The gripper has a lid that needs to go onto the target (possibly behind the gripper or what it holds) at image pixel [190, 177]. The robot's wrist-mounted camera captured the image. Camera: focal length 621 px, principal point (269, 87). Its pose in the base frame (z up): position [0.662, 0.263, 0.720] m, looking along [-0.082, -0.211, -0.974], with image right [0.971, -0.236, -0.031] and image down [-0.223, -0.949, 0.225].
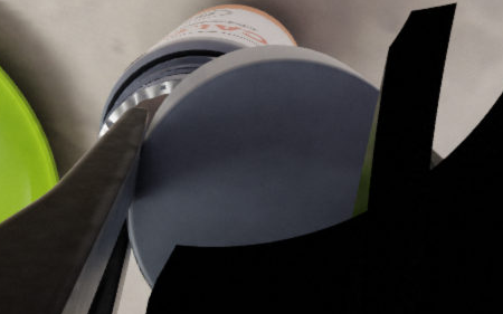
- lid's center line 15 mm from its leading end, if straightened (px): (271, 211)
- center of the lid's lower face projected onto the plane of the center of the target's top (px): (275, 158)
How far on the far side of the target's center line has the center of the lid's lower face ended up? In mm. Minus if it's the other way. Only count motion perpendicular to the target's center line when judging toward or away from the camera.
-8.3
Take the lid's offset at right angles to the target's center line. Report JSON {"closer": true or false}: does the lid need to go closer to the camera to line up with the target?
{"closer": false}
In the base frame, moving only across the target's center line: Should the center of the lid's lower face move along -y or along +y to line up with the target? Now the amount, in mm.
-y, 0.1 mm
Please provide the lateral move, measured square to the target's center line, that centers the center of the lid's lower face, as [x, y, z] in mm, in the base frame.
[-17.7, -0.1, 0.0]
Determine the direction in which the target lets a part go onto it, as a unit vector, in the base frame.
[0.00, 0.00, -1.00]
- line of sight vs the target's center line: 23.0°
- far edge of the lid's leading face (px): (242, 298)
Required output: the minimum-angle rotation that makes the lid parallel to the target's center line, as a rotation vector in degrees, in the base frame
[1, -7, 0]
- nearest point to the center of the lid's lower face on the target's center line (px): (181, 197)
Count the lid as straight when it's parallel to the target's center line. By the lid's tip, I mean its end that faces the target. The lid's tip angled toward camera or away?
away
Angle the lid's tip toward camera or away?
toward
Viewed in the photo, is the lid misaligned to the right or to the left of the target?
Right
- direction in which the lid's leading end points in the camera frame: [-0.09, -0.17, 0.98]
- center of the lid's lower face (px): (273, 177)
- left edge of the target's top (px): (91, 153)
